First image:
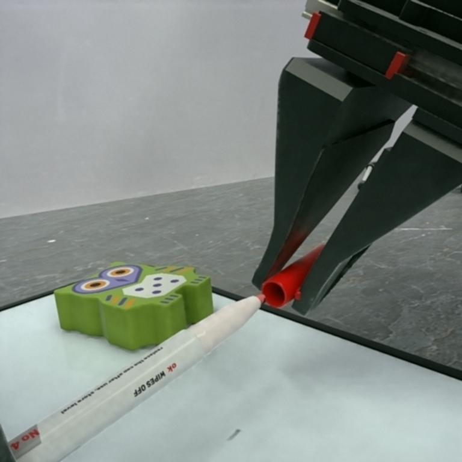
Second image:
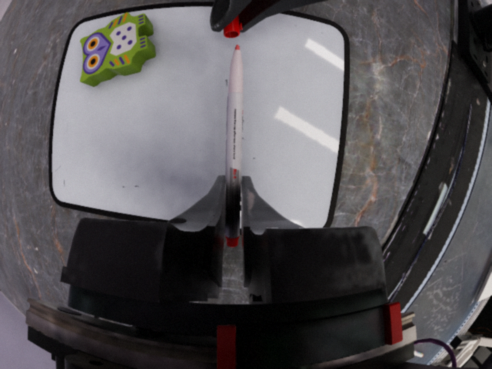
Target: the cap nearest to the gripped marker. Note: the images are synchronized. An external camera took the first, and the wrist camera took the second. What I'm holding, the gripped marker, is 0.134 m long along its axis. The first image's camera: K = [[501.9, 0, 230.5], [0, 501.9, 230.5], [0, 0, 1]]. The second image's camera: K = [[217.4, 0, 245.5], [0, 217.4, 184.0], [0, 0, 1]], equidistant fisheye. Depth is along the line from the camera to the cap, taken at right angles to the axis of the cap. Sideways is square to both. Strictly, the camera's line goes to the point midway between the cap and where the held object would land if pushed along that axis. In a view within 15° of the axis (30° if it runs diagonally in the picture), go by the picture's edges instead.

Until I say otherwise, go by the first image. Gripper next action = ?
Tilt the gripped marker's tail end 7 degrees toward the camera, pivoting on its leading end. Move the gripped marker 1.1 mm down in the image and 4.8 mm away from the camera. Then push it straight in.

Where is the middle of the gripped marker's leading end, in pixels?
(264, 296)

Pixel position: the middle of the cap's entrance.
(273, 294)

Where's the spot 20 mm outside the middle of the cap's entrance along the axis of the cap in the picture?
(240, 317)

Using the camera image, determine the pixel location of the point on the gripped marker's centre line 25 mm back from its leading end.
(211, 332)

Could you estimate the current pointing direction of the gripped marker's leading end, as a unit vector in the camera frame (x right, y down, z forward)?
[0.67, -0.33, 0.67]

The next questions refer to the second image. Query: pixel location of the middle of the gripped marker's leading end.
(237, 44)

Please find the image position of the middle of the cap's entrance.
(231, 34)

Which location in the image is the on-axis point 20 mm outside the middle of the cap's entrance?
(233, 60)

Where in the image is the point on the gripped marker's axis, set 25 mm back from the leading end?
(236, 81)

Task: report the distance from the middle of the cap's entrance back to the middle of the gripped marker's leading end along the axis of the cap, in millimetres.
10.2 mm

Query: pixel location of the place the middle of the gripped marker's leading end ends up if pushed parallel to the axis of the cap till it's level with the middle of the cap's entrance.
(236, 31)

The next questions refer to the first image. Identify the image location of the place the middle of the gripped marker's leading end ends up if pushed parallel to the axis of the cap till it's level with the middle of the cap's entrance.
(280, 285)
